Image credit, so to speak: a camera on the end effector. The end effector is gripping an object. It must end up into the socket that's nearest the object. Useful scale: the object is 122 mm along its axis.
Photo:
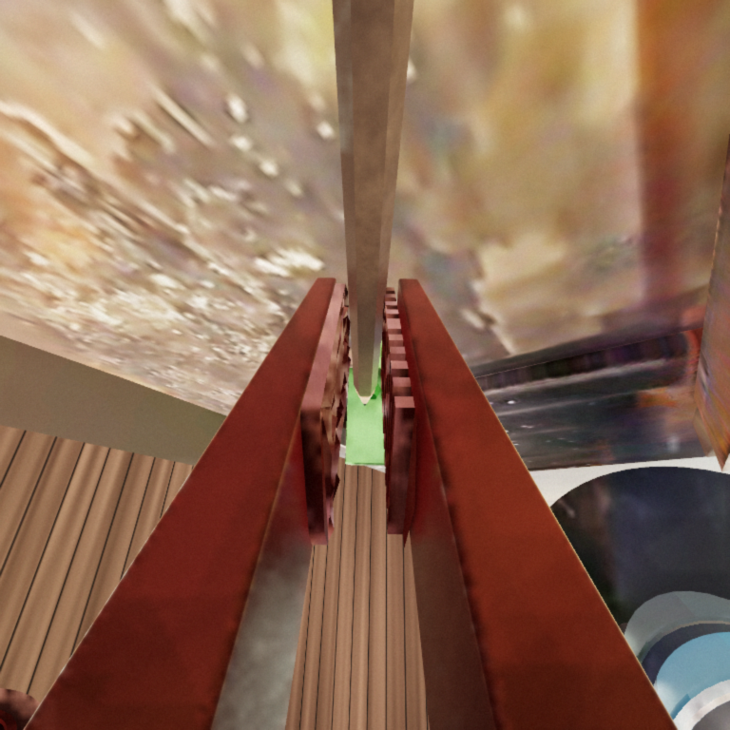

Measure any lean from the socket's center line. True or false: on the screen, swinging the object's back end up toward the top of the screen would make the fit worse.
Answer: True
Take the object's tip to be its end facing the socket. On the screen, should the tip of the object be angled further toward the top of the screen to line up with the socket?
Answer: Yes
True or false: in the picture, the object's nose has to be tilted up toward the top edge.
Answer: True
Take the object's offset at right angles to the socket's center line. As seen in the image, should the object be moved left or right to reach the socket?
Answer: Right
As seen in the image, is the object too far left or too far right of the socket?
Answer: Too far left
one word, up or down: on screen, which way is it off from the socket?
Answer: down
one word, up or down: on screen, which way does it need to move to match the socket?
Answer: up
